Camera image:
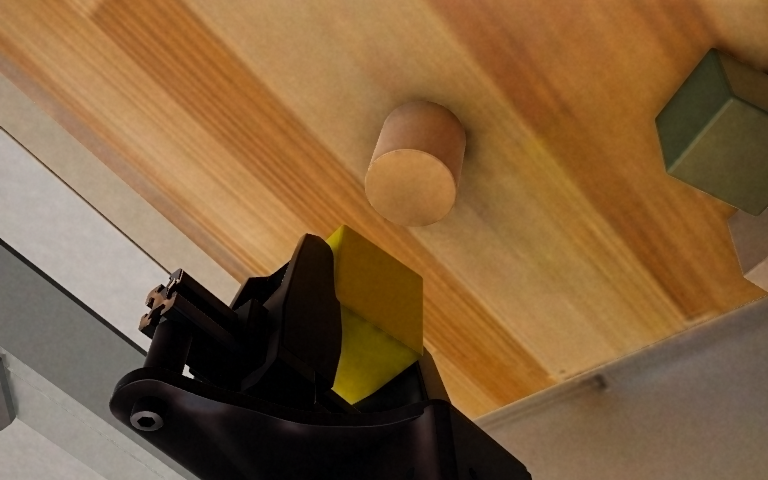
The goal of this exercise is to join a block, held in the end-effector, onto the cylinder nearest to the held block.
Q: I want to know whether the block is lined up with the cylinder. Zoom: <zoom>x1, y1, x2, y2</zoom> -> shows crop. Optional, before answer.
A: <zoom>230, 110, 560, 440</zoom>
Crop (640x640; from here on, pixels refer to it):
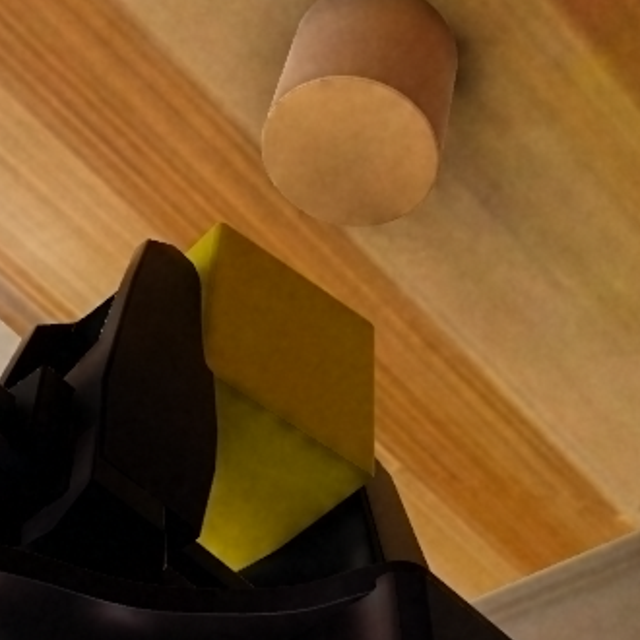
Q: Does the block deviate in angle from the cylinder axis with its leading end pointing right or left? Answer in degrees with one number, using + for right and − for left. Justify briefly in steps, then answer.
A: Leading end at (233, 331)
20 mm back along its center line: (221, 435)
If it were straight, that would be at (201, 433)
The difference has a component of 19.8 px right
At about 7.82 px/mm, that's 19.8 / 7.82 = 2.5 mm
Its rear end leans asin(2.5 / 20) = 7° that way, so its leading end points left
So: -7
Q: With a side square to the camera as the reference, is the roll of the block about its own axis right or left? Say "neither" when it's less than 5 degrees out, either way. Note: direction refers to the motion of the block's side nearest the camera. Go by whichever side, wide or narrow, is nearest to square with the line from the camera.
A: right
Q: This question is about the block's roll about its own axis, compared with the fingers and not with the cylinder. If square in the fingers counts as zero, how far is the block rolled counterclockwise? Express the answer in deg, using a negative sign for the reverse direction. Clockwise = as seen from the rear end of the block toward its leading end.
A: +10
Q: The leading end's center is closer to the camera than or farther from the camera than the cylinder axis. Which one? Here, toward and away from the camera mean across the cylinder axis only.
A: farther
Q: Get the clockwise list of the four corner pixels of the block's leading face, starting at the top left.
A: (91, 339), (221, 215), (378, 323), (244, 433)
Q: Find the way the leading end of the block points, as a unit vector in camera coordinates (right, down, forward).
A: [0.04, -0.62, 0.78]
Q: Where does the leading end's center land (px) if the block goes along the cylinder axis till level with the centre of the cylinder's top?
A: (280, 184)
